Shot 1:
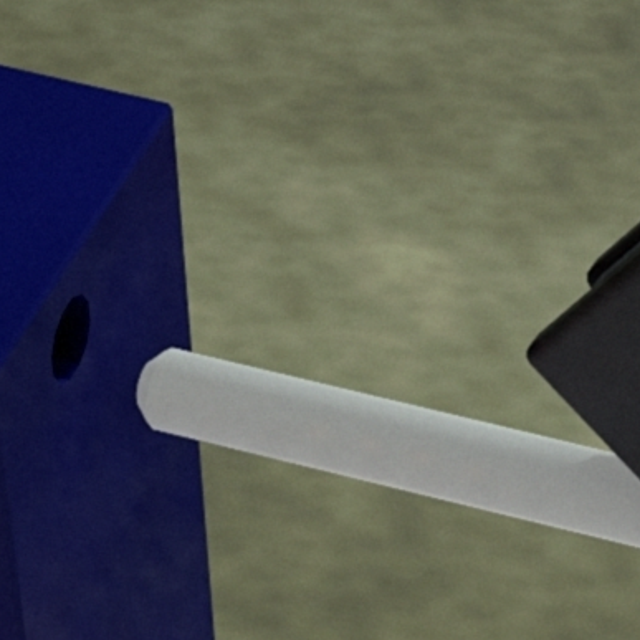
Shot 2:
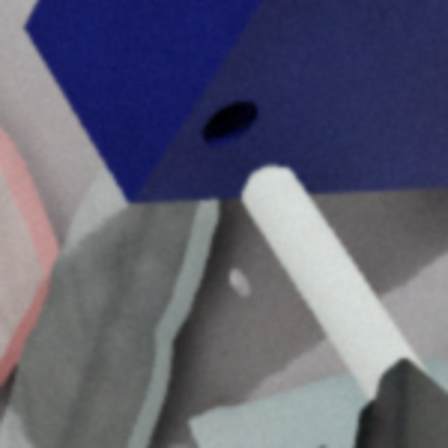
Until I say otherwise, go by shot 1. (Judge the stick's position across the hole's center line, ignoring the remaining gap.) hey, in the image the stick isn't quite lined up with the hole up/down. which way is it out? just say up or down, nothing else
down

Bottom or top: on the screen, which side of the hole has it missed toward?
bottom
